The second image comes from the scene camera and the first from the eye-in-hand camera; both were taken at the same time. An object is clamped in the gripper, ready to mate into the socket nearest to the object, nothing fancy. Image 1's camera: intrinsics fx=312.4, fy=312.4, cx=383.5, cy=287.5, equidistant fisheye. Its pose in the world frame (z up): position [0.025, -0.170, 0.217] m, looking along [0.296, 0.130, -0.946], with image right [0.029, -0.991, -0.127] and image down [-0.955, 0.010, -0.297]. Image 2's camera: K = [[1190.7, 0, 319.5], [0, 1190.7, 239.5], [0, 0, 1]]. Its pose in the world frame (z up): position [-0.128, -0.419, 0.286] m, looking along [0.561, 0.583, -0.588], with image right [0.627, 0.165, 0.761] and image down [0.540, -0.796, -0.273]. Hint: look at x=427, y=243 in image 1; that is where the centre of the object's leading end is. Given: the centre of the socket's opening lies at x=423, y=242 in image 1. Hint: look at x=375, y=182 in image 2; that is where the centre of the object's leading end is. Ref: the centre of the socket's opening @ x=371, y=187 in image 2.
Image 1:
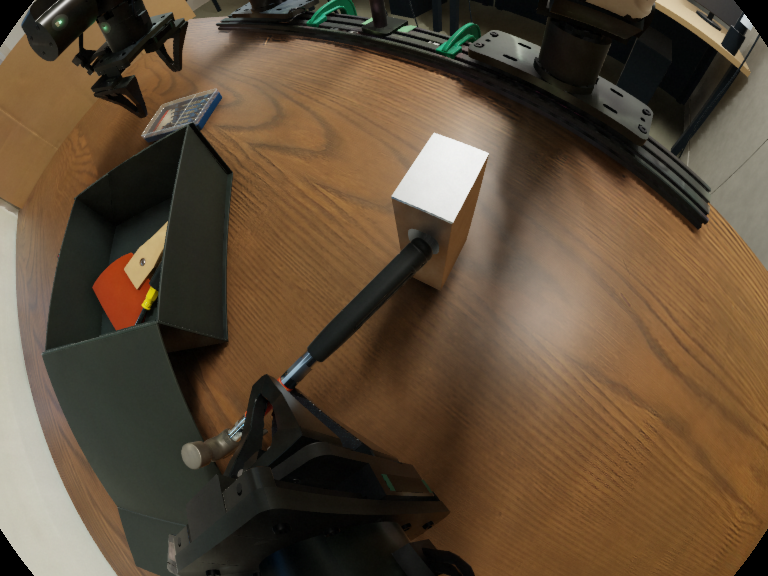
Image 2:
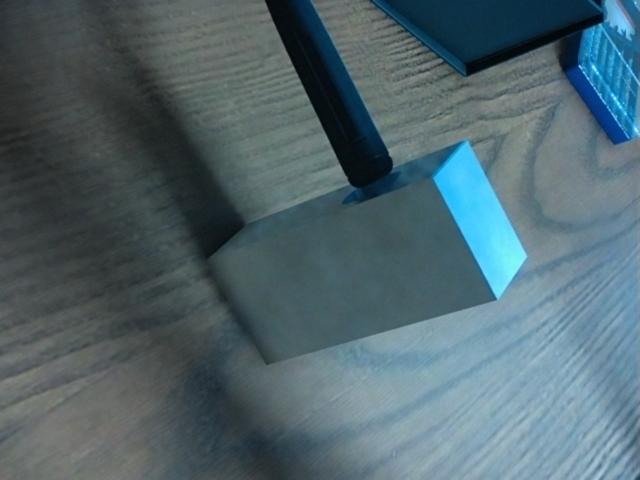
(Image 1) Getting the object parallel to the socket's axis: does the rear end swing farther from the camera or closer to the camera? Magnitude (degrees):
Closer, 14°

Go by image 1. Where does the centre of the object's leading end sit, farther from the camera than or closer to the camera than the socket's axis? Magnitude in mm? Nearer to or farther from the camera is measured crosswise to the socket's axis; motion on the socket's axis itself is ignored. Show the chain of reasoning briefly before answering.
Image 1: leading end at x=427, y=243, socket at x=423, y=242
Image 2: leading end at x=375, y=182, socket at x=371, y=187
Let g be the gap along the axis, d the offset away from image 1's camera, and s the offset to the right in image 1
s ≈ 2.2 mm
In image 1 it looks -0.2 mm out along the axis: 0.92 g + 0.38 d = -0.2
In image 2 it looks 2.3 mm across the axis (right is positive): -0.69 d - 0.72 s = 2.3
Solving: g = 2.1 mm, d = -5.6 mm
Final answer: Closer, 5.6 mm

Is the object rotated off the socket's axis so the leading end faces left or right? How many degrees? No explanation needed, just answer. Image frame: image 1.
Right, 16°
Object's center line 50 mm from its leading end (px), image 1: x=357, y=313
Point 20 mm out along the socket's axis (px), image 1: x=405, y=274
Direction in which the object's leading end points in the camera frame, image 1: [0.71, -0.70, -0.05]
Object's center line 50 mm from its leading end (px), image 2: x=310, y=49
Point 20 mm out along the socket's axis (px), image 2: x=343, y=135
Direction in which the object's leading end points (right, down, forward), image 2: [0.43, 0.89, -0.13]
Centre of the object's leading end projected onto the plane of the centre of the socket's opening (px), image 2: x=378, y=187
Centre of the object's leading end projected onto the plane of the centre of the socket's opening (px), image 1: x=429, y=240

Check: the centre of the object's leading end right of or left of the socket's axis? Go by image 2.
Right
